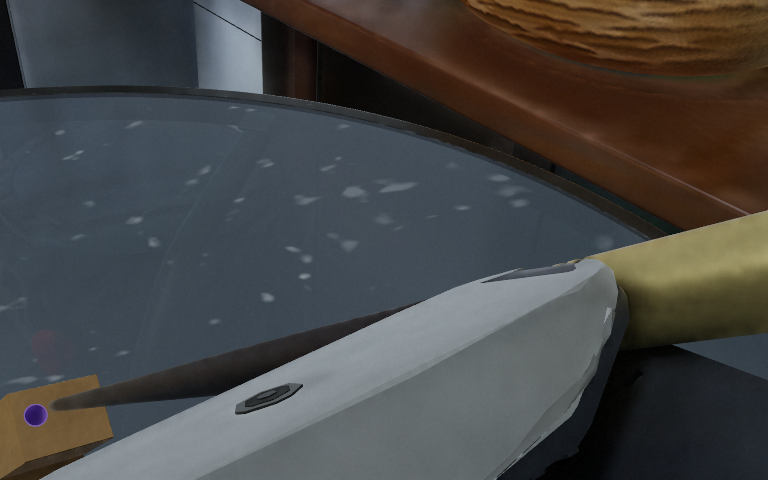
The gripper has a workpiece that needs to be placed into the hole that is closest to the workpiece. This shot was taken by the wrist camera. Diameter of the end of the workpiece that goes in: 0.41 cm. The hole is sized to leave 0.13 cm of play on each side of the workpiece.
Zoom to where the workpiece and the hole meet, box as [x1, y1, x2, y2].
[0, 330, 130, 460]
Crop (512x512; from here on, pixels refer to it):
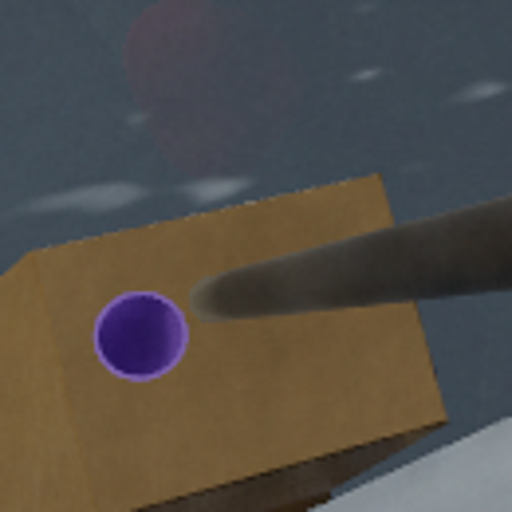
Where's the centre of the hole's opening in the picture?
(141, 335)
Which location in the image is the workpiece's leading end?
(210, 299)
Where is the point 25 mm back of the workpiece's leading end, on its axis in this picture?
(297, 282)
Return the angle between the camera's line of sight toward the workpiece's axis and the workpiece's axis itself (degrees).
13°
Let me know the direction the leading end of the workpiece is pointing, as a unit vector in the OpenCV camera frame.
[-0.59, 0.22, 0.78]
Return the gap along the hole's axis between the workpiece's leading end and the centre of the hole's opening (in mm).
24.2 mm
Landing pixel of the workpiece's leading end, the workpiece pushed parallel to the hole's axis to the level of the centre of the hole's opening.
(110, 373)
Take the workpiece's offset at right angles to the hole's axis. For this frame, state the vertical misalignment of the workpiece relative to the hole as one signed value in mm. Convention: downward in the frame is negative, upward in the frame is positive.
-3.6 mm
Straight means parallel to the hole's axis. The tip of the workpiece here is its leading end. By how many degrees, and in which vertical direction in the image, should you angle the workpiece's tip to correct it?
12° down
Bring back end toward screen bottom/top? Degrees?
Toward screen top, 12°
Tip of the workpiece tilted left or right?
Right
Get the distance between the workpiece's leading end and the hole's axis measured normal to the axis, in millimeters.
3.9 mm
